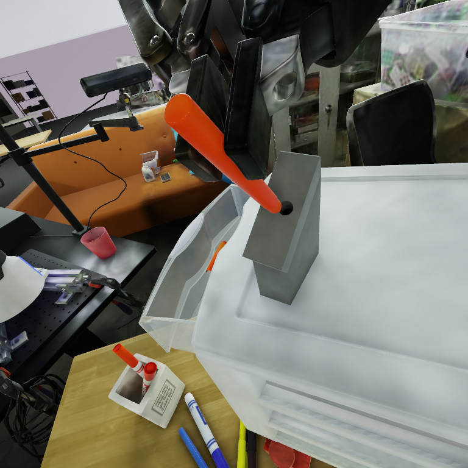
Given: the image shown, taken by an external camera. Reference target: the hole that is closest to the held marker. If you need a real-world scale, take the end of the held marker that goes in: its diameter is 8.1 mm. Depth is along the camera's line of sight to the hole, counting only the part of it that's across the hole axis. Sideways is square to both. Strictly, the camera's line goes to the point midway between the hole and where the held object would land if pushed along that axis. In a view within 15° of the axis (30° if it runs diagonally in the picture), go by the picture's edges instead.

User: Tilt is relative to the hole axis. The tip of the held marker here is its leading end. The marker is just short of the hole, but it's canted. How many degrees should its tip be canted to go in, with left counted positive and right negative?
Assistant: +5°
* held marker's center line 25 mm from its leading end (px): (266, 198)
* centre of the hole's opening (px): (285, 208)
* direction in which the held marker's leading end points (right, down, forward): [0.42, 0.16, 0.89]
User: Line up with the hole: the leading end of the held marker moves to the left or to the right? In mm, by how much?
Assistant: 4.2 mm right
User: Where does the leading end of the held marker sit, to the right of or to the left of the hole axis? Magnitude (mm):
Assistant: 4.2 mm left
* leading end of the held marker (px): (278, 210)
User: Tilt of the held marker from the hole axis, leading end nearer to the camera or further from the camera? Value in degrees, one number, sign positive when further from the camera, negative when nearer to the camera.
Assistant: 1
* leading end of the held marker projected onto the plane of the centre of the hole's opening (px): (279, 211)
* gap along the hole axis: 1.2 mm
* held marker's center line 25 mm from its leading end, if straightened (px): (269, 195)
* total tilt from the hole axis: 5 degrees
